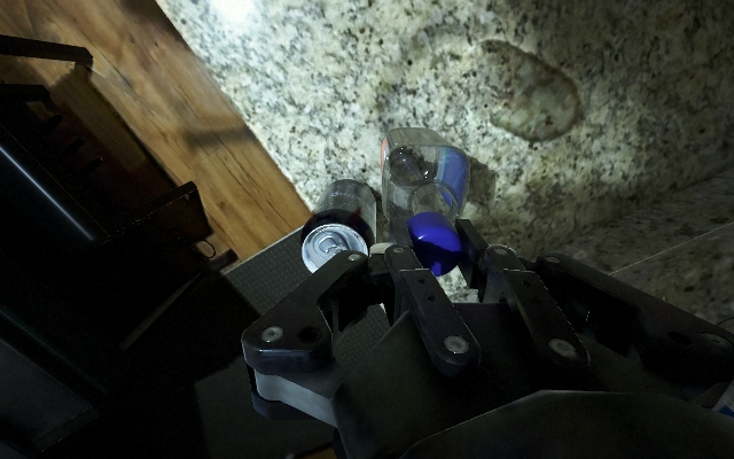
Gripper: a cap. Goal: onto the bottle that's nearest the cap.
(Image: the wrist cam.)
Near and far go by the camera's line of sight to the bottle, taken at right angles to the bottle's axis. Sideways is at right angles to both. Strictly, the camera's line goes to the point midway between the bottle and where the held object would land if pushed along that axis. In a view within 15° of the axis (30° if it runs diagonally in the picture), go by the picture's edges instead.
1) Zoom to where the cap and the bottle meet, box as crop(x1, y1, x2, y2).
crop(350, 160, 470, 280)
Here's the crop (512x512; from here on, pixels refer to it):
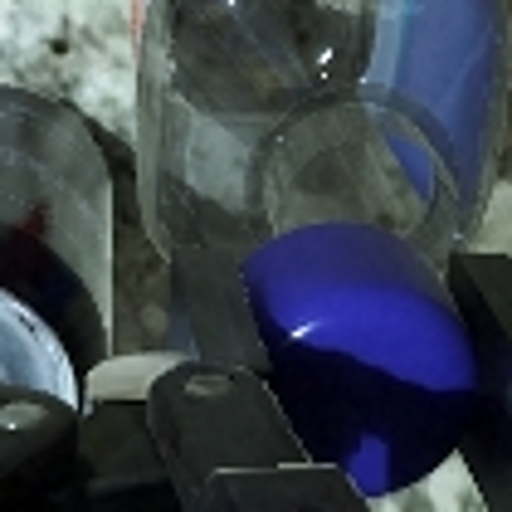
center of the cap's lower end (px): (328, 328)
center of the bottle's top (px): (368, 223)
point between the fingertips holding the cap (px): (331, 317)
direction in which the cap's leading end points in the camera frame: [-0.02, -0.48, 0.88]
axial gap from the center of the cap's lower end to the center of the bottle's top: 13 mm
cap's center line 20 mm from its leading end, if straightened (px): (352, 400)
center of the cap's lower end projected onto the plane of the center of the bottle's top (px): (314, 287)
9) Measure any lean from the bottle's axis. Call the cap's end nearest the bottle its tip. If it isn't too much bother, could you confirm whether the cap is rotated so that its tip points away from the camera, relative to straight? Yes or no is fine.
No
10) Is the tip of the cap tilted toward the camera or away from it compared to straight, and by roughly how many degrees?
Toward the camera, 5.4°
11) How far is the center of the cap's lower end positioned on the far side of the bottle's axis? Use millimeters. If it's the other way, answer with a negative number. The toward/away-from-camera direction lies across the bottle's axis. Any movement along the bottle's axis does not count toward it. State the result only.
+6
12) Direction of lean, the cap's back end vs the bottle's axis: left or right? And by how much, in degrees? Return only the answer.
right, 1.0°
